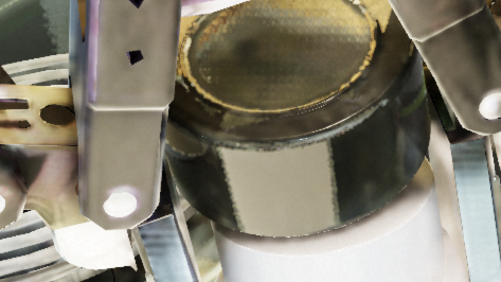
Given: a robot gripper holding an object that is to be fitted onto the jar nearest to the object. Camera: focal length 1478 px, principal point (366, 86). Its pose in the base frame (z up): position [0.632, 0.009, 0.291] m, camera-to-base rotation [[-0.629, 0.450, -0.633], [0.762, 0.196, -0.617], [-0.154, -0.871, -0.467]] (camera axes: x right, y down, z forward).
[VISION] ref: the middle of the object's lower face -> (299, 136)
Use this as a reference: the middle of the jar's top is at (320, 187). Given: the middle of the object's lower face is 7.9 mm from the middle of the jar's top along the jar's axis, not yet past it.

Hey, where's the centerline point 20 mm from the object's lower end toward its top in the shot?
(280, 48)

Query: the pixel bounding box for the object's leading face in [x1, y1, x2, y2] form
[168, 48, 430, 237]

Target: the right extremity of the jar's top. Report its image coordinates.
(433, 164)

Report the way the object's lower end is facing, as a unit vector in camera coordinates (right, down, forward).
[0.11, 0.72, 0.68]

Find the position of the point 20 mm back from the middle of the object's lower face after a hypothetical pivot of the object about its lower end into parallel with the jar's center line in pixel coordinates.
(277, 30)

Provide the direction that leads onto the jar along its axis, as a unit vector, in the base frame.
[0.00, 0.00, -1.00]

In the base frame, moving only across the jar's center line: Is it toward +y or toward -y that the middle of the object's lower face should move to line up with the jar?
+y

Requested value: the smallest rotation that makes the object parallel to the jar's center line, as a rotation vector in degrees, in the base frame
[11, -10, 0]

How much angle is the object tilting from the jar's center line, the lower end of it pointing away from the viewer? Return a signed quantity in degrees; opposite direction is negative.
+15

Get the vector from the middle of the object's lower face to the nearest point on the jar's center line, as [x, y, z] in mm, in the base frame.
[1.6, 4.4, 0.0]

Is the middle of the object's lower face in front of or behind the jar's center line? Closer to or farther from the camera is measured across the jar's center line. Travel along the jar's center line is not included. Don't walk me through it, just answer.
behind

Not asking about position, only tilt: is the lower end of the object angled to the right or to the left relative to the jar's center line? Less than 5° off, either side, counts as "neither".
neither
